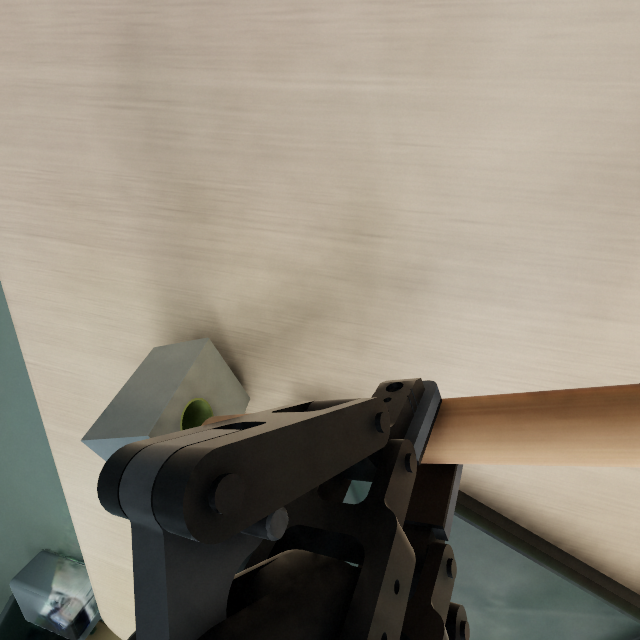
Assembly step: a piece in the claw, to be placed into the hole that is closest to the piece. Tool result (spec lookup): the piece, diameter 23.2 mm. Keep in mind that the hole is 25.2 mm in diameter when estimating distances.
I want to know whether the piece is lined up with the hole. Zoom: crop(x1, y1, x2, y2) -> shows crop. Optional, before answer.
crop(130, 360, 260, 490)
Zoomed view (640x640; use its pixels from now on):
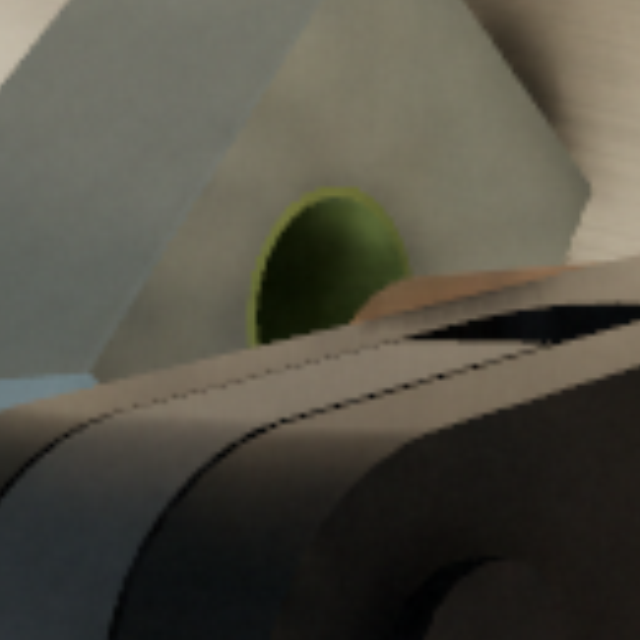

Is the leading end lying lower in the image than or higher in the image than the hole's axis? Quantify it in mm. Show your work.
Leading end at (410, 380), hole at (335, 308)
Gap along the axis ≈ 6.3 mm
Pushed straight in, it lands at (366, 383)
Its miss has a component of 76.9 px toward the bottom of the picture
Scale that way ≈ 8.98 px/mm
Offset = 76.9 / 8.98 = 8.6 mm
Answer: lower, 8.6 mm

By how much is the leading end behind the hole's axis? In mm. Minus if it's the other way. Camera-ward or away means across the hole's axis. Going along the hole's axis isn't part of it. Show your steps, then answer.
Leading end at (410, 380), hole at (335, 308)
Gap along the axis ≈ 6.3 mm
Pushed straight in, it lands at (366, 383)
Its miss has a component of 32.5 px away from the viewer
Scale that way ≈ 5.81 px/mm
Offset = 32.5 / 5.81 = 5.6 mm
Answer: 5.6

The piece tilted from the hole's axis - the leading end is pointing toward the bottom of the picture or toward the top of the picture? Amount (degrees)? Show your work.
Leading end at (410, 380)
10 mm back along its center line: (469, 378)
If it were straight, that would be at (482, 375)
The difference has a component of 1.5 px toward the bottom of the picture
At about 9.26 px/mm, that's 1.5 / 9.26 = 0.2 mm
Its back end leans asin(0.2 / 10) = 1° that way, so its leading end points toward the top of the picture
Answer: up, 1°

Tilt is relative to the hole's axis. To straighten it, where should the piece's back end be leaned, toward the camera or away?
It should be leaned away from the camera.

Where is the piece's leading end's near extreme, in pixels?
(325, 388)

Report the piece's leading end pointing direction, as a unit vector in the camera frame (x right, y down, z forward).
[-0.83, 0.20, 0.52]
